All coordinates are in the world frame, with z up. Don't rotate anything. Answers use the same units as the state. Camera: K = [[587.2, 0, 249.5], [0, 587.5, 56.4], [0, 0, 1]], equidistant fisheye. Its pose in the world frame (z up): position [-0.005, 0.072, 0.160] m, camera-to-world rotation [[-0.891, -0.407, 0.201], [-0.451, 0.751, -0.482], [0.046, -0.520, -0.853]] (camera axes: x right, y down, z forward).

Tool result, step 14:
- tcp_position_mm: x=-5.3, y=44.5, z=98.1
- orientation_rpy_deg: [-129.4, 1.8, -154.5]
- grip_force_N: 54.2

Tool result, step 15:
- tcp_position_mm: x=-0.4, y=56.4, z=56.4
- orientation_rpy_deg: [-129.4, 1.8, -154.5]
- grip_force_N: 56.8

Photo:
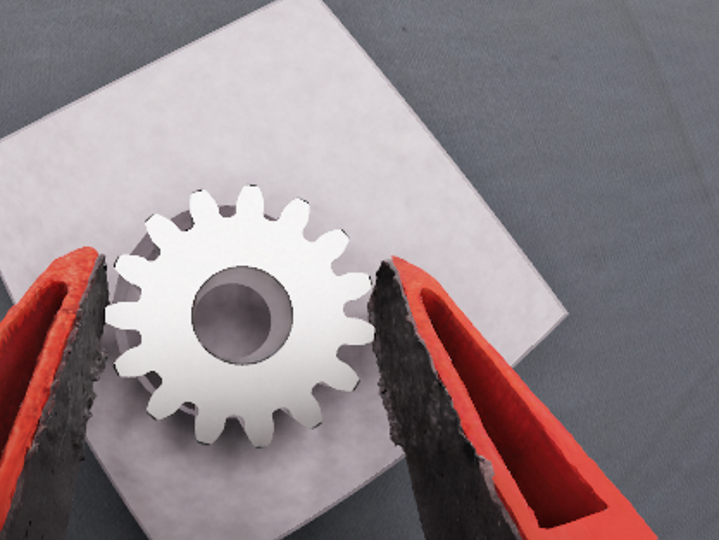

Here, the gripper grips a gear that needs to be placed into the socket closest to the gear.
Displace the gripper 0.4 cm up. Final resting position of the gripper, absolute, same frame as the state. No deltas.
x=-0.4, y=56.4, z=60.4
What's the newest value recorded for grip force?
56.8 N
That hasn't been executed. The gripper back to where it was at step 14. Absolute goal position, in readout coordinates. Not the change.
x=-5.3, y=44.5, z=98.1
